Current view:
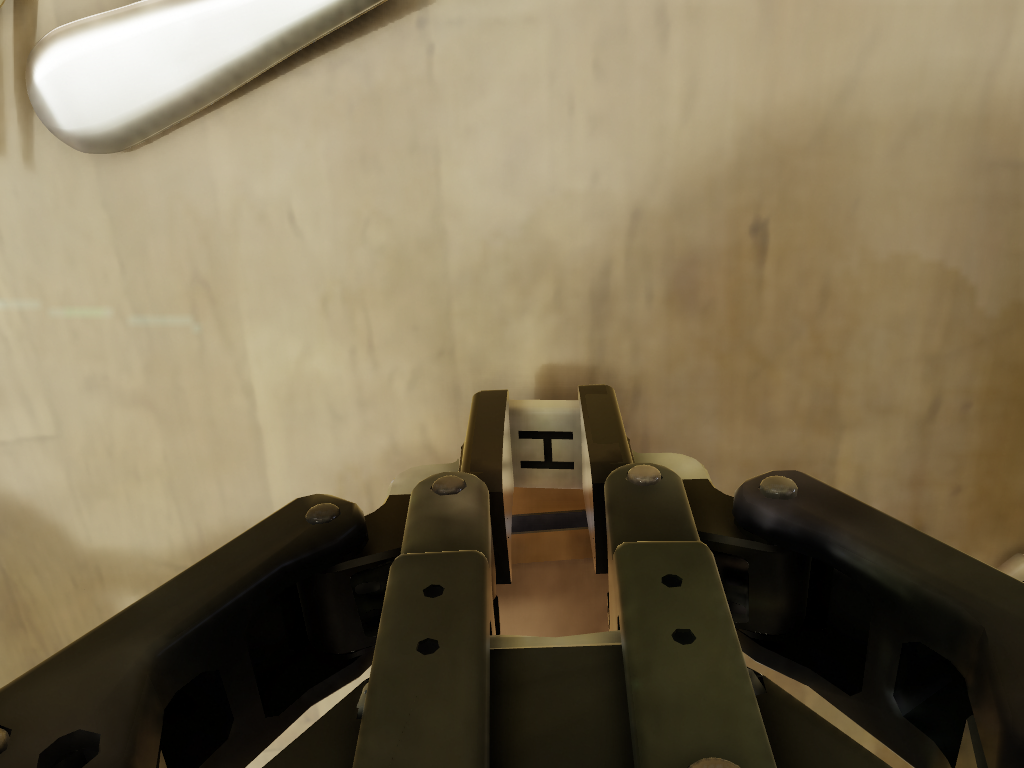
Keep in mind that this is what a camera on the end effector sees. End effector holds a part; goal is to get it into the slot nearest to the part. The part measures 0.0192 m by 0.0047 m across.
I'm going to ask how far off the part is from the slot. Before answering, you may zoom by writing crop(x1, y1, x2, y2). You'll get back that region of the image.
crop(450, 380, 630, 560)
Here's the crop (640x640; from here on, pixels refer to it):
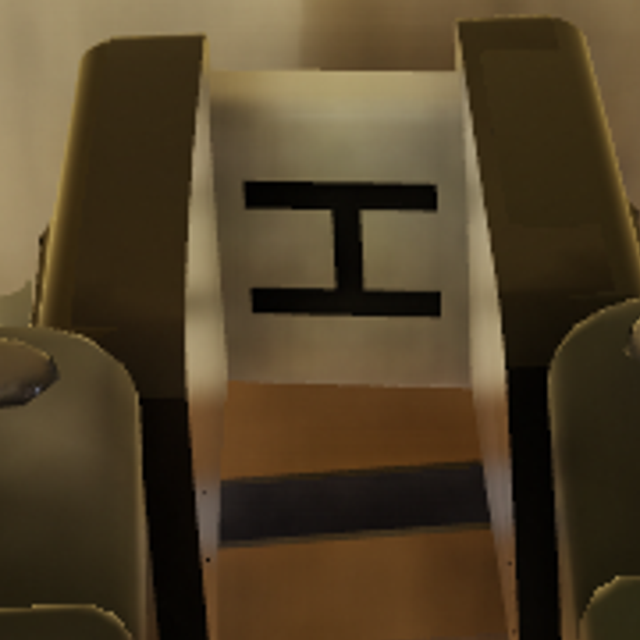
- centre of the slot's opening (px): (365, 502)
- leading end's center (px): (351, 371)
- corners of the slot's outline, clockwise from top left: (195, 487), (525, 463), (539, 518), (199, 543)
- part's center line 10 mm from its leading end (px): (344, 226)
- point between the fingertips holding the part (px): (336, 175)
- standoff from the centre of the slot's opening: 8.7 mm
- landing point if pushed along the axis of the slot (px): (357, 495)
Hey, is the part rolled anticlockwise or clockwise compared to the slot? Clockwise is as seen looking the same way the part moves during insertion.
clockwise
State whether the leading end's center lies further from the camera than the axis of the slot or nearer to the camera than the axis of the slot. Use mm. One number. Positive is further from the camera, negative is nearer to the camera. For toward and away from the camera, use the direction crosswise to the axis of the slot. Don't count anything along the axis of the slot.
0.9
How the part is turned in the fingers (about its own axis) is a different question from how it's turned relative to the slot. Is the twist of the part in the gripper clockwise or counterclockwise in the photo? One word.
clockwise
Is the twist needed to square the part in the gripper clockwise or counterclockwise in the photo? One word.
counterclockwise
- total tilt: 1°
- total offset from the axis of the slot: 1.0 mm
